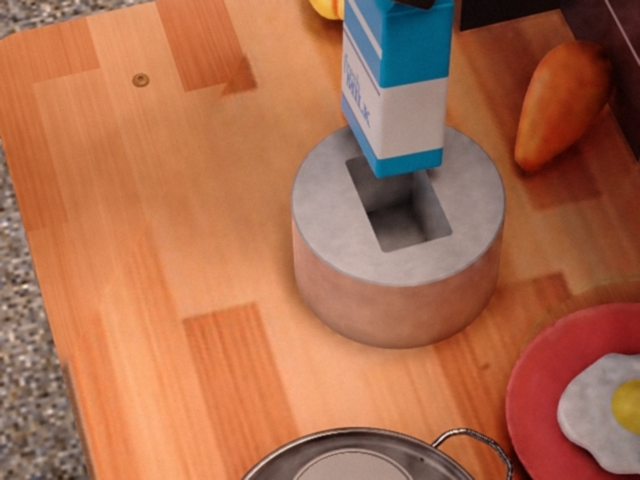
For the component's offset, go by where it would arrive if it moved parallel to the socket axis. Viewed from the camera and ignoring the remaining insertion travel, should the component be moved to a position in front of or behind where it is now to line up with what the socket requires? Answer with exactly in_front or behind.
in_front

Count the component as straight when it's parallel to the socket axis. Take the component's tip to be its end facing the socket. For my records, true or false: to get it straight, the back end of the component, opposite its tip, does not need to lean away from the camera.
True

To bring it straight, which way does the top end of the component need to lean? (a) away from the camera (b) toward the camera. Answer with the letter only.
b

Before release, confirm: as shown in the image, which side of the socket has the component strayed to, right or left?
Left

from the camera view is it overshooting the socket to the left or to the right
to the left

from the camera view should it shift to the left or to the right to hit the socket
to the right
